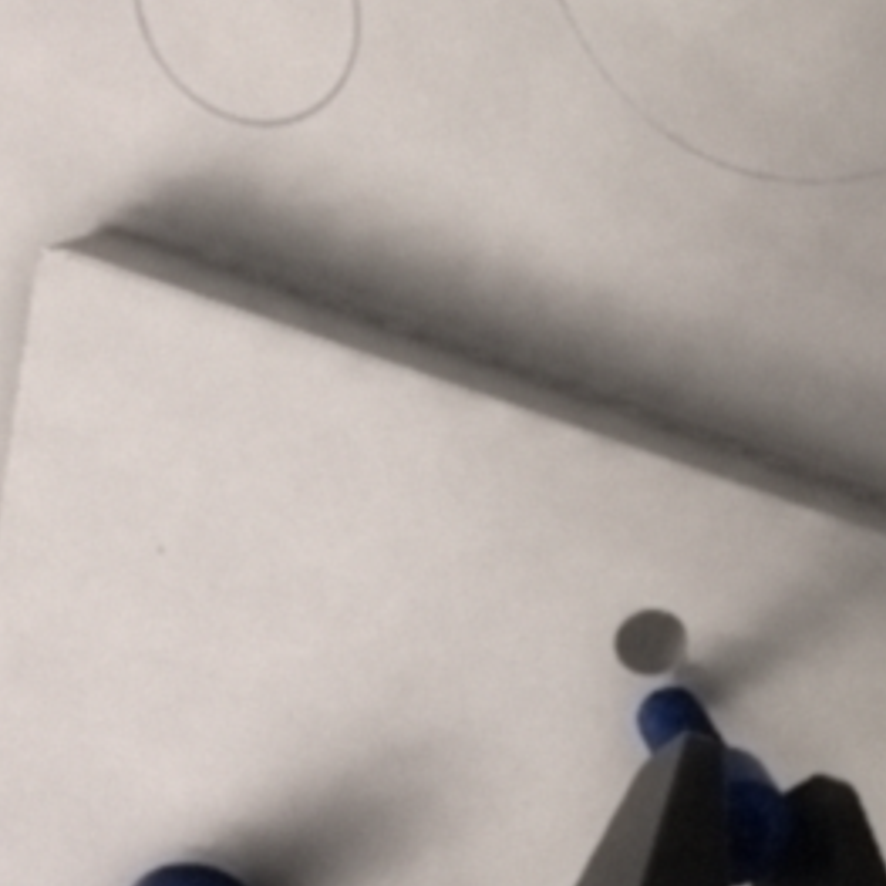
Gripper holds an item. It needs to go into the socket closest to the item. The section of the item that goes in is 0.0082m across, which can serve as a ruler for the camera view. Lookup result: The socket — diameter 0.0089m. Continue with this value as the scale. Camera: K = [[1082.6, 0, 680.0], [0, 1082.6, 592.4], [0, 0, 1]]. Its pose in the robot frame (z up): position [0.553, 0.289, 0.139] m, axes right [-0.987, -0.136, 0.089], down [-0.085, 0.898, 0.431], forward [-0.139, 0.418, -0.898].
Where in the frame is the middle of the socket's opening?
(652, 643)

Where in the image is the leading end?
(667, 713)

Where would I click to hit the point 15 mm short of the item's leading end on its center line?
(700, 771)

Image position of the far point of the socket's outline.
(656, 674)

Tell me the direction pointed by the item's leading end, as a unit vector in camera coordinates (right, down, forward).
[-0.26, -0.33, 0.91]

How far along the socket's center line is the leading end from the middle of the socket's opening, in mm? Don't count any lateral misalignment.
3 mm

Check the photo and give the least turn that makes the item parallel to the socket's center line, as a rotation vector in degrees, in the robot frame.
[-7, 9, 0]

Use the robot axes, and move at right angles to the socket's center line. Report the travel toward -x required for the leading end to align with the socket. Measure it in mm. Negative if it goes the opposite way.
-3

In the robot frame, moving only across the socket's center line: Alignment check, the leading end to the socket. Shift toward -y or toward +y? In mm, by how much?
8 mm -y

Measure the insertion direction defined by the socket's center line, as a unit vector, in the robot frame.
[0.00, 0.00, -1.00]

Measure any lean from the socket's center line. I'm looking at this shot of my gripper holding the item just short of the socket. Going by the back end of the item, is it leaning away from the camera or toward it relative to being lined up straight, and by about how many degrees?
Toward the camera, 4°

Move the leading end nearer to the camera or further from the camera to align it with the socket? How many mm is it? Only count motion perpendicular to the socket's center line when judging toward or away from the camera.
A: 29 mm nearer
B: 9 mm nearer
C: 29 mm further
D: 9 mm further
B

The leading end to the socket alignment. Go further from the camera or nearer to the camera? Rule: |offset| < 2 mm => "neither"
nearer
